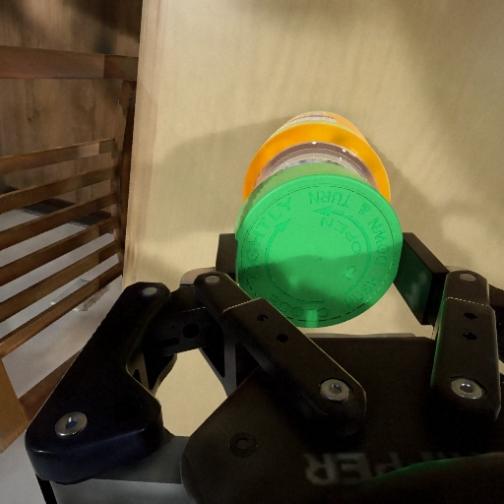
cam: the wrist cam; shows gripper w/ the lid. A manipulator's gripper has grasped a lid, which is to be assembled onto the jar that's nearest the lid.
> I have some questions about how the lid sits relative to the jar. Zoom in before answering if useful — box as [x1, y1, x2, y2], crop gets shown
[210, 140, 450, 380]
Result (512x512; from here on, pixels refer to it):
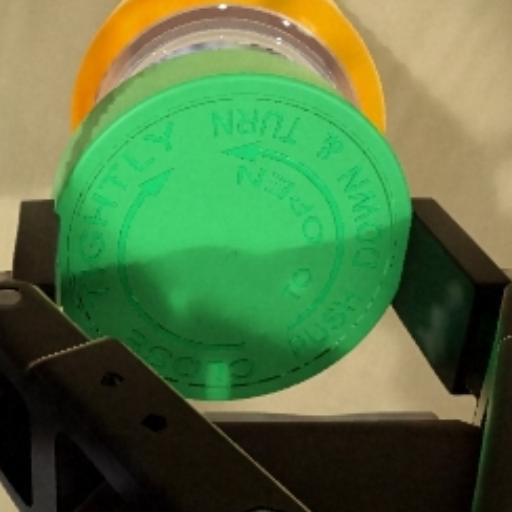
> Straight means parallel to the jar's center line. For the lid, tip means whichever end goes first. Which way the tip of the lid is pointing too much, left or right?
It points too much to the left.
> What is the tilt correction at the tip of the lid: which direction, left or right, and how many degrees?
Right, 11°
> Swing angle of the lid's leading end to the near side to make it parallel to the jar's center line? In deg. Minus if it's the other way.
-1
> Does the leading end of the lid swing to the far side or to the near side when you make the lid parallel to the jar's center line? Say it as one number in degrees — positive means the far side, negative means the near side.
1
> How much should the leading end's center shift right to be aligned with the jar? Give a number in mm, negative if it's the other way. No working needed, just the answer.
0.1
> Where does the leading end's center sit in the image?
(215, 215)
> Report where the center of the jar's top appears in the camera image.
(220, 169)
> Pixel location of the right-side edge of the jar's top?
(351, 181)
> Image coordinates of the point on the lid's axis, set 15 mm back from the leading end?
(227, 245)
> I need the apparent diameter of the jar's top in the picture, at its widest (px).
256 px
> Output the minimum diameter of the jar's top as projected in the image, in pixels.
240 px
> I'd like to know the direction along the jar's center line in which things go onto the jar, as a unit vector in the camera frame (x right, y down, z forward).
[0.18, -0.39, 0.90]
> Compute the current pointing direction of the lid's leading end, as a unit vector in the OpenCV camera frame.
[-0.02, -0.42, 0.91]
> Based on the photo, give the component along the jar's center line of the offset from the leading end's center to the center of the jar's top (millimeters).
30.1 mm
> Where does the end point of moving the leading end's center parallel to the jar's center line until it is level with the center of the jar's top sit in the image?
(220, 169)
